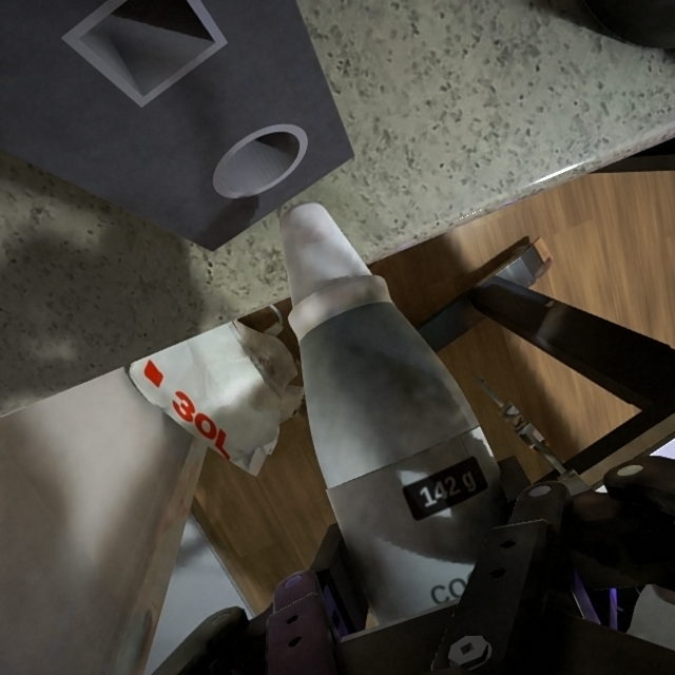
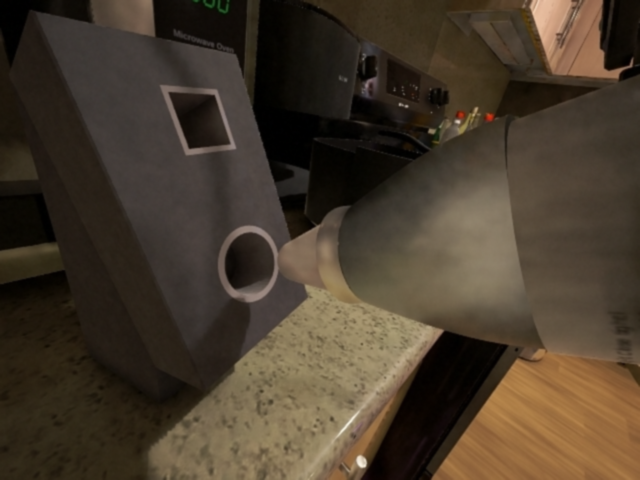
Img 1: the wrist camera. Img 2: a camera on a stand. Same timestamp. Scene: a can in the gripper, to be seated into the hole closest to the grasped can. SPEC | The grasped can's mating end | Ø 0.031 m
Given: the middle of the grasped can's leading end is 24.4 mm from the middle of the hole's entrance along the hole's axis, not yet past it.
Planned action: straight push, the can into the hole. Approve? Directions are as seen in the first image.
Not yet. Swing the can's rear end 8° right and 7° farther from the camera, pivoting on its leading end. Move the can 2.9 mm left. Then guide it straight in.
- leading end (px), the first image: [299, 212]
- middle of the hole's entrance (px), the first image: [261, 163]
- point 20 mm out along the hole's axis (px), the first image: [287, 207]
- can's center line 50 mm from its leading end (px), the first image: [350, 333]
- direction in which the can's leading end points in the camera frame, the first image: [-0.37, -0.90, 0.25]
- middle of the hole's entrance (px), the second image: [251, 263]
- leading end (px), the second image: [289, 261]
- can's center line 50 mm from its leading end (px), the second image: [377, 251]
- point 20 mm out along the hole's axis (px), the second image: [279, 263]
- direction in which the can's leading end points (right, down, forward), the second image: [-0.70, 0.13, 0.71]
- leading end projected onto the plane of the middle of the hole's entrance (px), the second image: [255, 261]
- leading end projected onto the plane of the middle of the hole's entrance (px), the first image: [268, 159]
